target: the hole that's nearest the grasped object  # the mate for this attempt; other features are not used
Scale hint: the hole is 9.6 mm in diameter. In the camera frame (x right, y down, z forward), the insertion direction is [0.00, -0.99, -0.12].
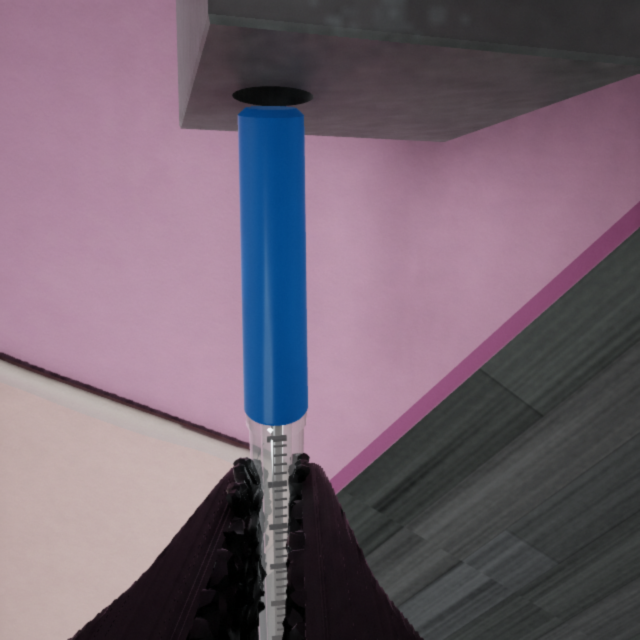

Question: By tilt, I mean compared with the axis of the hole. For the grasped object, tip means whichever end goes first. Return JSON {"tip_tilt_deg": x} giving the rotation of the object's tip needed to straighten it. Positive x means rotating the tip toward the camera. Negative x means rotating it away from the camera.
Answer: {"tip_tilt_deg": -17}

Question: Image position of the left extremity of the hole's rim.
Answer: [232, 96]

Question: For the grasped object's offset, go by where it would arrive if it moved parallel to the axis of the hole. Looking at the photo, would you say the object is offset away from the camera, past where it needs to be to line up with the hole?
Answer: No

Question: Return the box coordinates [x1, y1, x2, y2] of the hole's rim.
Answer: [232, 86, 313, 106]

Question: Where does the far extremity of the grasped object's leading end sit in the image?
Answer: [270, 105]

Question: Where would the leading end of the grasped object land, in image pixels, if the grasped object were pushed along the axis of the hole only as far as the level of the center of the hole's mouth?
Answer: [270, 93]

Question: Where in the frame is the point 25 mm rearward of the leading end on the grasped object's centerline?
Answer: [274, 306]

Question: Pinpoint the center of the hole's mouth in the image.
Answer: [273, 96]

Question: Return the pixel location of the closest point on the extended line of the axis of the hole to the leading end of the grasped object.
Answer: [273, 110]

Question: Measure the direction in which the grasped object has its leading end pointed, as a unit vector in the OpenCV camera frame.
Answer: [0.01, -0.92, -0.40]

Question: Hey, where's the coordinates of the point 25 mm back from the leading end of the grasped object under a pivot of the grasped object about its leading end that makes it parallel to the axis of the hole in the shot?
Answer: [273, 320]

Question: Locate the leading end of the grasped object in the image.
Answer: [271, 107]
